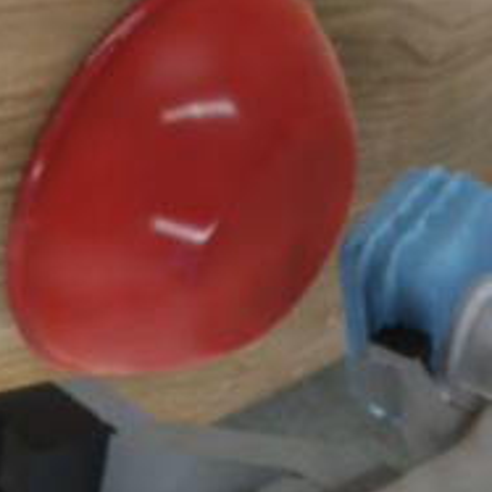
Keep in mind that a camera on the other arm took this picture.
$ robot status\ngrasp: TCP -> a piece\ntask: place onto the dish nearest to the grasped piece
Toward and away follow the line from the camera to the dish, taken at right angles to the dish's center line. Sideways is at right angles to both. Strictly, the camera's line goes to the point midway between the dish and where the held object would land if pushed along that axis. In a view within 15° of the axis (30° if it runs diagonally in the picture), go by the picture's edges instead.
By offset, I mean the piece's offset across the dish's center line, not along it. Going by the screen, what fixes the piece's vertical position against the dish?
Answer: Bring it lower
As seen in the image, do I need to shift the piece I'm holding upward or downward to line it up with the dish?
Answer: downward
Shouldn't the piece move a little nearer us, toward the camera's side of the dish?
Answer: No
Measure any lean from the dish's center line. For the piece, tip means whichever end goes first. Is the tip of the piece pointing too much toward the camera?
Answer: No
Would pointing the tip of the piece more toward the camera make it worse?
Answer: No
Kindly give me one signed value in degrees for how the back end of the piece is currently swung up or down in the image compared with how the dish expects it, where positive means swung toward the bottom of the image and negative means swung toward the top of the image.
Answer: -10°
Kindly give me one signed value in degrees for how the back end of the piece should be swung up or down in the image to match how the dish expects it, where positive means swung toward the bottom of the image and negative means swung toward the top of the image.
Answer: +10°
